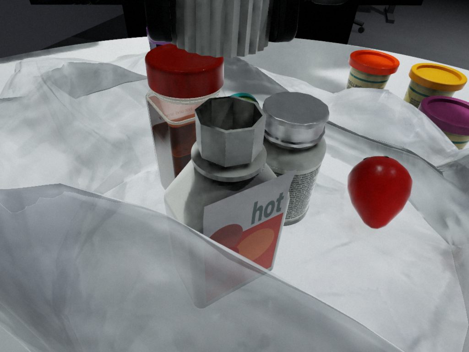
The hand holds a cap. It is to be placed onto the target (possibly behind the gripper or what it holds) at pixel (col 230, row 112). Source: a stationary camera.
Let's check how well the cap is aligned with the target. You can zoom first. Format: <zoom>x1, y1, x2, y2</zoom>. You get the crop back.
<zoom>150, 0, 350, 200</zoom>
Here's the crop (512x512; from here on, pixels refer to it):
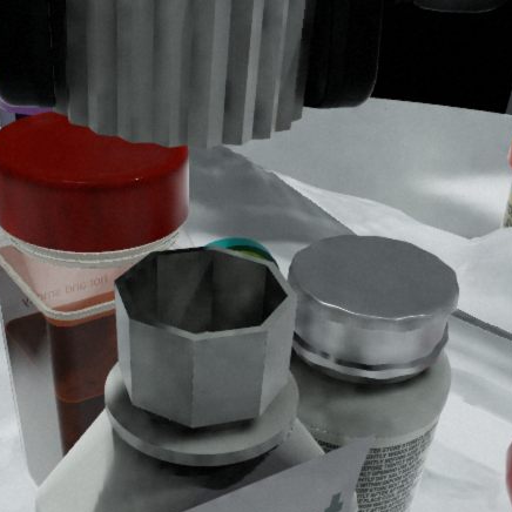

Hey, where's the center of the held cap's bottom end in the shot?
x=175, y=97

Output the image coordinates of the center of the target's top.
x=206, y=289

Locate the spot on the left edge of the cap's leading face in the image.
x=45, y=88

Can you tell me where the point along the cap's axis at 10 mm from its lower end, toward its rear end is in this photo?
x=178, y=10

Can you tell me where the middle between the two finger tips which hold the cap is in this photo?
x=181, y=106

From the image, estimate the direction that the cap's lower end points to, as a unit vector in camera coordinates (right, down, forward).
[-0.07, 0.73, 0.68]

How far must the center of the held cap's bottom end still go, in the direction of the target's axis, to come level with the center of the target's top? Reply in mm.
26.6 mm

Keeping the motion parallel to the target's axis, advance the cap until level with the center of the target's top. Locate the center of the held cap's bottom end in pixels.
x=174, y=280

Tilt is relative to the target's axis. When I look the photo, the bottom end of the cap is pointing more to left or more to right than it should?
left

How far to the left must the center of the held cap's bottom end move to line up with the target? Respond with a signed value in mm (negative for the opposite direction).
-4.8

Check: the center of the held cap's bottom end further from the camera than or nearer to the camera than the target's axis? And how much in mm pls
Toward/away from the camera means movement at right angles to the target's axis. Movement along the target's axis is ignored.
further, 2.2 mm

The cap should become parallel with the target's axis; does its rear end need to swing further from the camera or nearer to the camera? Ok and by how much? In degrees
0 degrees

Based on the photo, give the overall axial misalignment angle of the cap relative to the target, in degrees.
2 degrees
